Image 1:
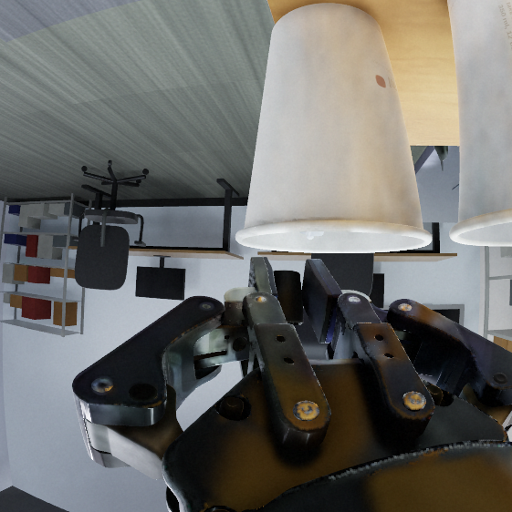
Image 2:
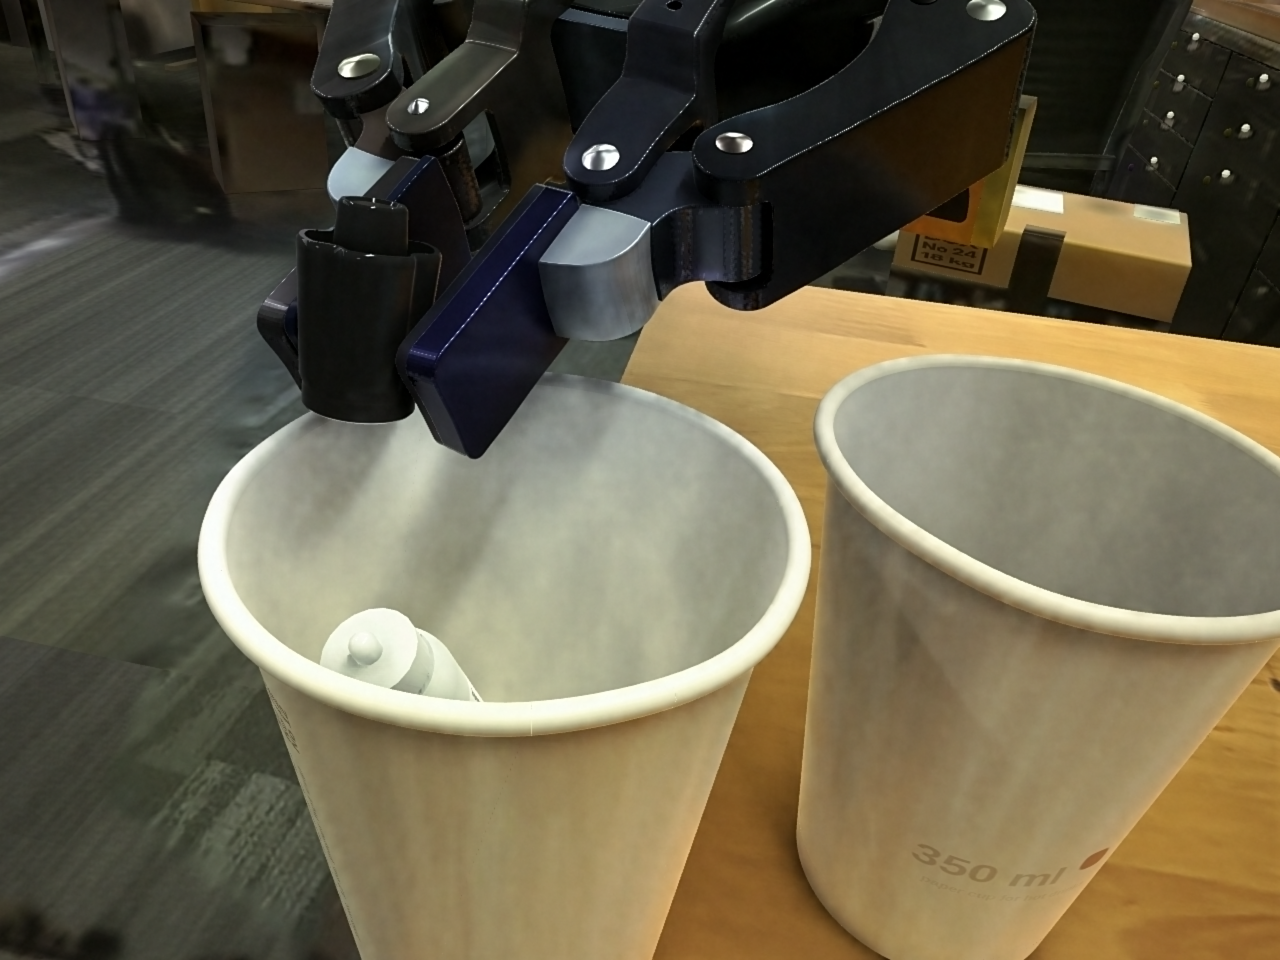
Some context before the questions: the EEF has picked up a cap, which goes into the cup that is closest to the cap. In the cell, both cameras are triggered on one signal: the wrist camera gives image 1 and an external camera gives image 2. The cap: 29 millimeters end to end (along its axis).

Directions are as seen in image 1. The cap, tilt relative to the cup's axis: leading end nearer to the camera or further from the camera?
further
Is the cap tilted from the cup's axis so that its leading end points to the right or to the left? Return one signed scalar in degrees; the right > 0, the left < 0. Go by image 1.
-2.9
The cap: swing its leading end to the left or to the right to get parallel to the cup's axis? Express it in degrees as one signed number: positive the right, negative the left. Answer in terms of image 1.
+2.9
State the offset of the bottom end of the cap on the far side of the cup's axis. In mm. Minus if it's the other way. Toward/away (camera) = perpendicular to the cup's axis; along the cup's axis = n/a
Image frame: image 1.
+4.9
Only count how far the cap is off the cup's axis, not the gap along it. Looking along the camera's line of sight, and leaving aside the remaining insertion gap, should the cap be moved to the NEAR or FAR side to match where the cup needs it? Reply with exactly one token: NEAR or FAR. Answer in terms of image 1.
NEAR
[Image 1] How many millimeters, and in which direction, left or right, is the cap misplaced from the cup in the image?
22.8 mm, left
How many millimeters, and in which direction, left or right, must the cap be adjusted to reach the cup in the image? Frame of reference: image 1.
22.8 mm, right
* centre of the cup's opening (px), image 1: (333, 244)
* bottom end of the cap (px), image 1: (283, 273)
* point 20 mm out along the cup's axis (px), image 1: (332, 289)
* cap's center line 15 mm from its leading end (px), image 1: (283, 305)
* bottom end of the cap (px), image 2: (358, 405)
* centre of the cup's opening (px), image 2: (519, 498)
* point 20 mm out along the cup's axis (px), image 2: (521, 378)
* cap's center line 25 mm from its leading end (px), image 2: (371, 229)
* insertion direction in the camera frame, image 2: [-0.08, 0.84, 0.53]
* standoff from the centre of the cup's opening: 13.3 mm
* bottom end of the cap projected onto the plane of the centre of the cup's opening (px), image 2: (365, 484)
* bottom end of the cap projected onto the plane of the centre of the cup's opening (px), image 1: (284, 245)
